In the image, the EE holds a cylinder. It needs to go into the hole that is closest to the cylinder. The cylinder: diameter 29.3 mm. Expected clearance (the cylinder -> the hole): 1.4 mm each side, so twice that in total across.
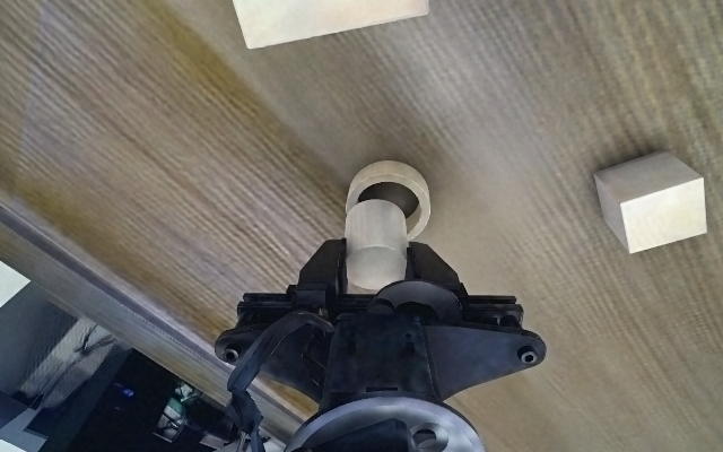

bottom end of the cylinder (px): x=375, y=222
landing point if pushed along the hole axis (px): x=376, y=217

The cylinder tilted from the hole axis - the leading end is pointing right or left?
left
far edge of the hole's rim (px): x=385, y=238

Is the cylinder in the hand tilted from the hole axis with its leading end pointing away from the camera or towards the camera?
towards

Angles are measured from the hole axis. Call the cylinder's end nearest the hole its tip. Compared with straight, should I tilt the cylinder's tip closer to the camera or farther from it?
Farther from the camera.

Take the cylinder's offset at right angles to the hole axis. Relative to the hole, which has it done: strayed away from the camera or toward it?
away

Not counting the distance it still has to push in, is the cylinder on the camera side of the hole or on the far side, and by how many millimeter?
On the far side, 3.9 mm.
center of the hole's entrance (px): x=387, y=211
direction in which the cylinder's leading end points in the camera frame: [0.02, -0.67, 0.74]
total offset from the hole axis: 6.7 mm
